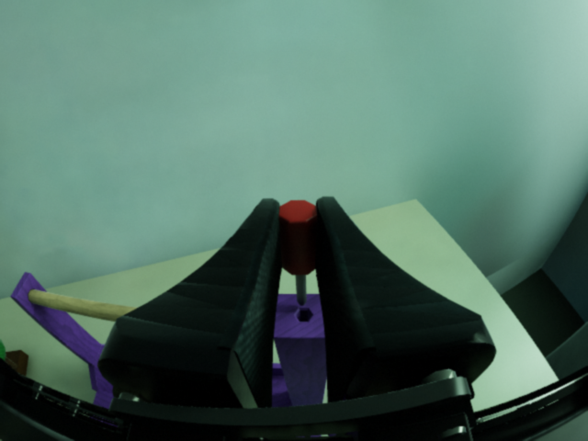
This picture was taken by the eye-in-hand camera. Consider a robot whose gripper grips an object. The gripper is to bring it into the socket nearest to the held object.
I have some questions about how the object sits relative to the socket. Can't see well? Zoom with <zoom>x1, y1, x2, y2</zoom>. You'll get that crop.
<zoom>250, 240, 350, 340</zoom>
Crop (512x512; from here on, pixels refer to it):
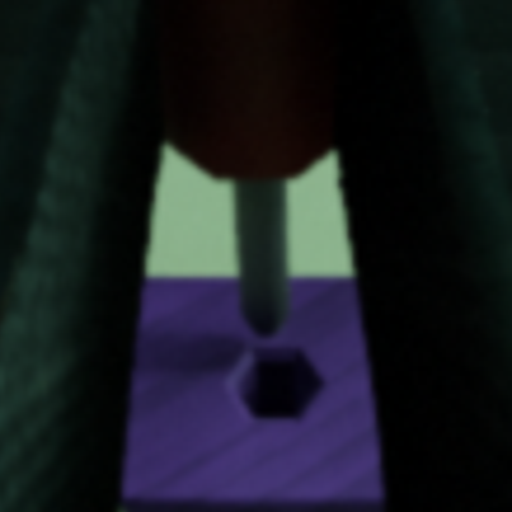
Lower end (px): (266, 329)
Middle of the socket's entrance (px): (273, 383)
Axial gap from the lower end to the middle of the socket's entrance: 2 mm
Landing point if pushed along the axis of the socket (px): (267, 340)
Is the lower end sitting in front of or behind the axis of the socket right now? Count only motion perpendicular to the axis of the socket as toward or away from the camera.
Behind
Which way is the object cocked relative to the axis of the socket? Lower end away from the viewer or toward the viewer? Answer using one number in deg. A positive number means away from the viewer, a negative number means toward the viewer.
-6
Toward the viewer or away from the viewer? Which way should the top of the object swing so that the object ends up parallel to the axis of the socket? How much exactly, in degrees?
6 degrees toward
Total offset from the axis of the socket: 4 mm
